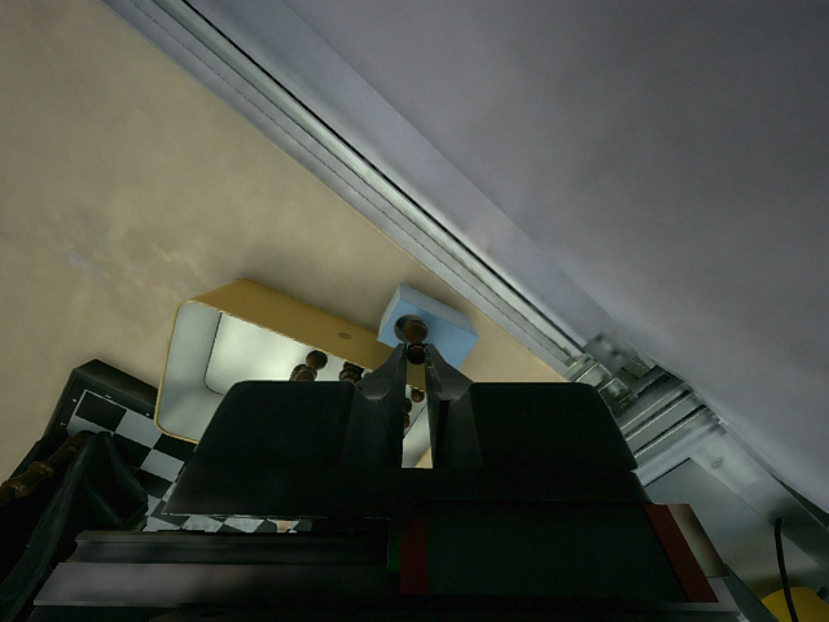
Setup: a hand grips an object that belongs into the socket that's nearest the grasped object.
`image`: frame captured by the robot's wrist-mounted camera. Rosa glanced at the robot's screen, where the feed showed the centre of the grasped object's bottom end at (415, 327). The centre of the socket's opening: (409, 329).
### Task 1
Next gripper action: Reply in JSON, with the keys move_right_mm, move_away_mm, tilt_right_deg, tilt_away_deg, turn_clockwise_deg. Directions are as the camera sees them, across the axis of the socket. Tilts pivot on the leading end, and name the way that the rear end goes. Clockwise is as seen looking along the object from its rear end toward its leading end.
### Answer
{"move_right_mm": -4.1, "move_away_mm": 2.0, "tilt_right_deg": 1, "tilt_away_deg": -18, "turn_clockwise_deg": 0}
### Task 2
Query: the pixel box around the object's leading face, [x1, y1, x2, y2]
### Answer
[403, 318, 427, 336]
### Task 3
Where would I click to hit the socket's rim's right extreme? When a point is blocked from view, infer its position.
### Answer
(424, 327)
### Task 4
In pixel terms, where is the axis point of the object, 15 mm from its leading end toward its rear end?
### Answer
(416, 344)
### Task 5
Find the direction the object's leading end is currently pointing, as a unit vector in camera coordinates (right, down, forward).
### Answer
[-0.05, -0.63, 0.77]
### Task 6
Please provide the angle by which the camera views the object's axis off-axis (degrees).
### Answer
43
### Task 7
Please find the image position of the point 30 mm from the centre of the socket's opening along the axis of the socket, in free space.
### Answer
(410, 351)
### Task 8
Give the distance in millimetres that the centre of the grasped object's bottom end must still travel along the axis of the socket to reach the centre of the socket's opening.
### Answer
3 mm
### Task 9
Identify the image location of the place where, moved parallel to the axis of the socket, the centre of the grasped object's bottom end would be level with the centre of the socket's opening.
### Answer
(415, 325)
